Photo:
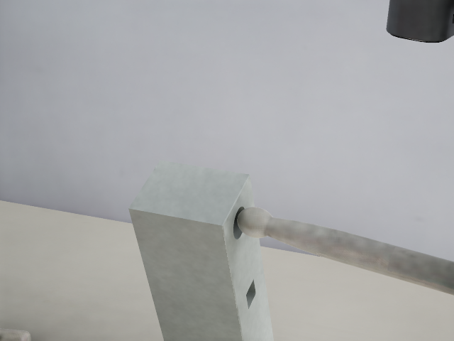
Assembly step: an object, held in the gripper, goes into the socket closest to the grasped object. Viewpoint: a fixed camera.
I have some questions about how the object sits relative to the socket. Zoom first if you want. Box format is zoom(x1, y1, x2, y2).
zoom(200, 140, 330, 270)
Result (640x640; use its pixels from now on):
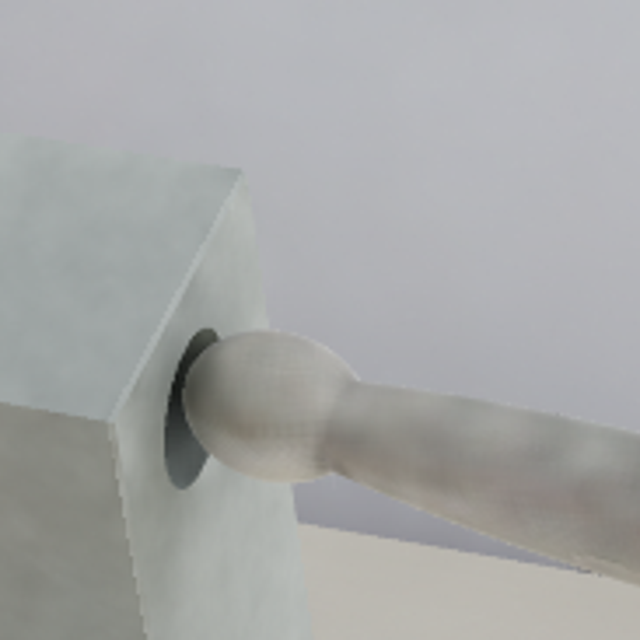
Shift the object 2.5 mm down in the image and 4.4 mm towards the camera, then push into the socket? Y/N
No. That move goes the wrong way. Swing the object's tail end 5.2° up in the image and 4.2° away from the camera, pivoting on its leading end. Move the object 2.5 mm down in the image and 4.4 mm away from the camera. Then slide it straight in.
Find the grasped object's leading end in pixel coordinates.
[189, 382]
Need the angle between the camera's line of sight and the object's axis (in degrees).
66.5°
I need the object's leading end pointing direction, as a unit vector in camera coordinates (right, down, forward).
[-0.88, -0.23, 0.42]
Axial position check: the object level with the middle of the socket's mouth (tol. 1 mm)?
yes
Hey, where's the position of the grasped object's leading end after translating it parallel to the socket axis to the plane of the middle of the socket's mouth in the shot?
[184, 381]
